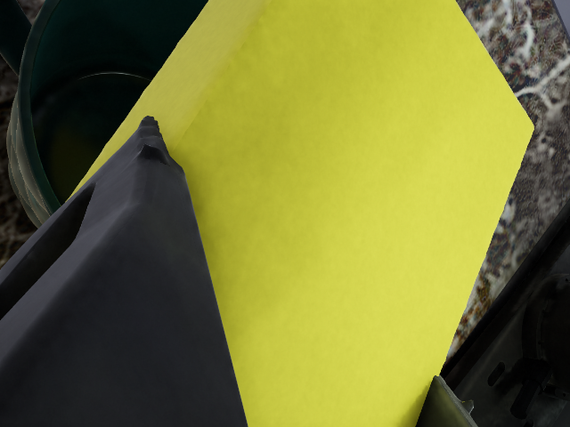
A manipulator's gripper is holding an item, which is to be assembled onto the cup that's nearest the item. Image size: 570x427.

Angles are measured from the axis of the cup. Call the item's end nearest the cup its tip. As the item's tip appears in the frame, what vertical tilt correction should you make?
Tip tilted down

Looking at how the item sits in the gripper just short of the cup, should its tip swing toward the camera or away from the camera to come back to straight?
Its tip should swing 5° away from the camera.

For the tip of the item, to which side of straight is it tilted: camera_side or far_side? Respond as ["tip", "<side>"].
["tip", "camera_side"]

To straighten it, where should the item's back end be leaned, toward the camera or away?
It should be leaned toward the camera.

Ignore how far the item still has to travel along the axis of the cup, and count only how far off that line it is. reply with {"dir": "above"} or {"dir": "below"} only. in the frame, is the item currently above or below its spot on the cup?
{"dir": "below"}
